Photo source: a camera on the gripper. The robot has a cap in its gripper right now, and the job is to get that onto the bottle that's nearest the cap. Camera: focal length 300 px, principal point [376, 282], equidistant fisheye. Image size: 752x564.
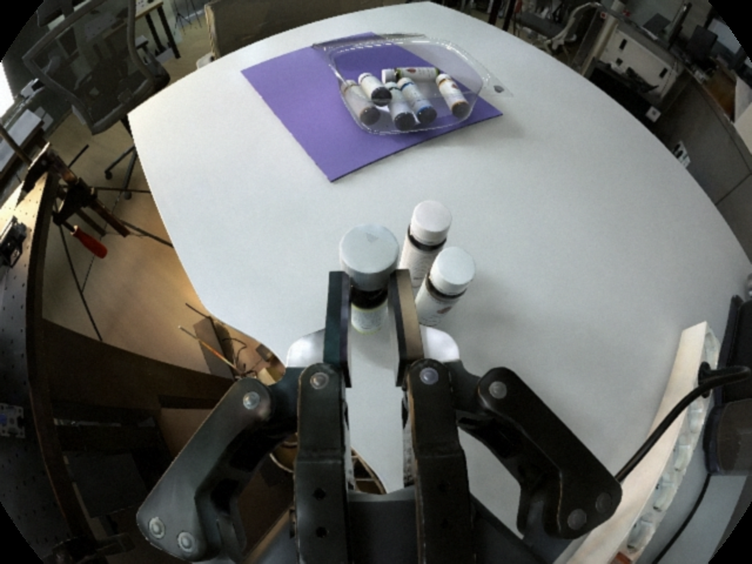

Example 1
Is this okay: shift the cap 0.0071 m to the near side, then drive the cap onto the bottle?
No. That move goes the wrong way. Tilt the cap's tail end 3° to the near side, pivoting on its lower end. Move the cap 0.0071 m to the far side. Then push it straight on.

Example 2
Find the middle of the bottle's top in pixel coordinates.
[367, 280]

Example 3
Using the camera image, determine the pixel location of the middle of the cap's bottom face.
[368, 265]

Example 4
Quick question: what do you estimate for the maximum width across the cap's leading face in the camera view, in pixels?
55 px

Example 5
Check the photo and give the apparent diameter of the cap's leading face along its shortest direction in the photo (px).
48 px

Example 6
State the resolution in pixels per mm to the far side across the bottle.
1.9

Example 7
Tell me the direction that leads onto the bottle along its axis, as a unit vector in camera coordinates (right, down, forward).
[-0.03, 0.38, 0.92]

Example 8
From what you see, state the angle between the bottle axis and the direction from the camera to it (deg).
23°

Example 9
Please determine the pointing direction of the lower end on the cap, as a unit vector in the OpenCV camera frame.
[-0.03, 0.44, 0.90]

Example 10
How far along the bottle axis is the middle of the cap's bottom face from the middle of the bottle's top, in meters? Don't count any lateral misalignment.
0.0315 m

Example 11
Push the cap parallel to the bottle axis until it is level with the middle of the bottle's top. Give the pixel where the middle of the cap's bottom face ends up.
[368, 294]

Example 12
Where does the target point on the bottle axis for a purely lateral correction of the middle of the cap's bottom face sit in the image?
[368, 249]
